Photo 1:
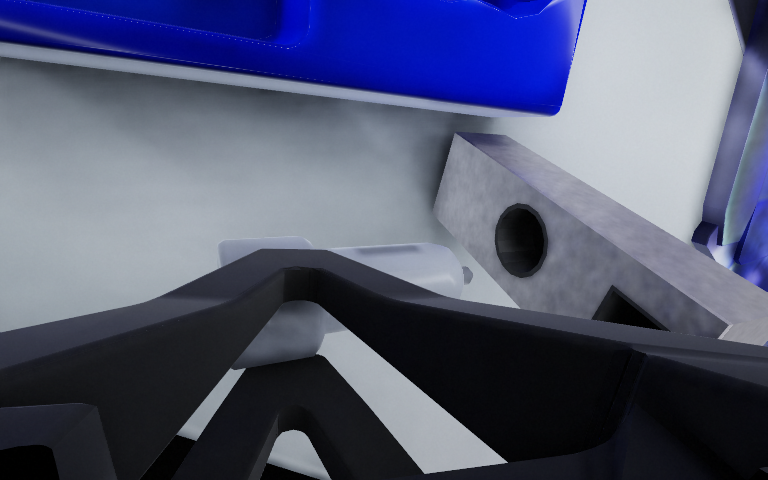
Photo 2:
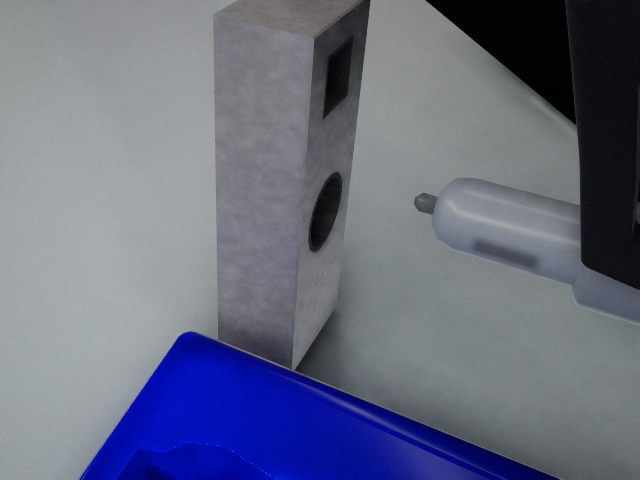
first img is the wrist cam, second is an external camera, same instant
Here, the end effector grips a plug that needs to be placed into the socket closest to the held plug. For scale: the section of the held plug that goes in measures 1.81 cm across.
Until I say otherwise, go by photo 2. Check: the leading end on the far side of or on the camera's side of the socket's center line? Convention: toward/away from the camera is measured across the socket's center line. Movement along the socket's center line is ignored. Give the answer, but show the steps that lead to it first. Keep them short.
Photo 2: leading end at [415, 200], socket at [325, 212]
Photo 1: leading end at [470, 274], socket at [519, 240]
Let g be the gap along the axis, d the offset away from photo 2's camera, and s the offset downward in photo 2
s ≈ -9.5 mm
In photo 2 it looks 20.5 mm out along the axis: 0.96 g + 0.29 d + 0.01 s = 20.5
In photo 1 it looks 12.6 mm out along the axis: 0.74 g + 0.64 d + 0.23 s = 12.6
Solving: g = 22.2 mm, d = -2.6 mm
Answer: Camera's side
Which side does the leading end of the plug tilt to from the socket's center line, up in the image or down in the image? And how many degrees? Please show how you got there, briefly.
Leading end at [415, 200]
30 mm back along its center line: [534, 234]
If it were straight, that would be at [534, 235]
The difference has a component of 0.8 px up in the image
At about 4.21 px/mm, that's 0.8 / 4.21 = 0.2 mm
Its back end leans asin(0.2 / 30) = 0° that way
Answer: 0°
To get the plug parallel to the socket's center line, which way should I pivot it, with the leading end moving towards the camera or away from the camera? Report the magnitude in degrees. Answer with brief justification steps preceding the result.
If it were straight, the plug would be seen about 80° from end-on
It's seen about 80° from end-on
Its back end leans 80 - 80 = 0°
Answer: 0°
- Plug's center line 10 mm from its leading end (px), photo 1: [438, 278]
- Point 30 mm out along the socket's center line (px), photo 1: [431, 246]
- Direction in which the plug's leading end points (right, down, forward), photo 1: [0.91, -0.05, 0.42]
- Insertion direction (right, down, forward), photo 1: [0.91, -0.05, 0.42]
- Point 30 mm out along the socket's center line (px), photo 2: [435, 246]
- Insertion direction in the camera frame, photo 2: [-0.91, -0.29, 0.28]
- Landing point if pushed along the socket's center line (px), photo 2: [333, 176]
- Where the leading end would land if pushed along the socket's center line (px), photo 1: [535, 268]
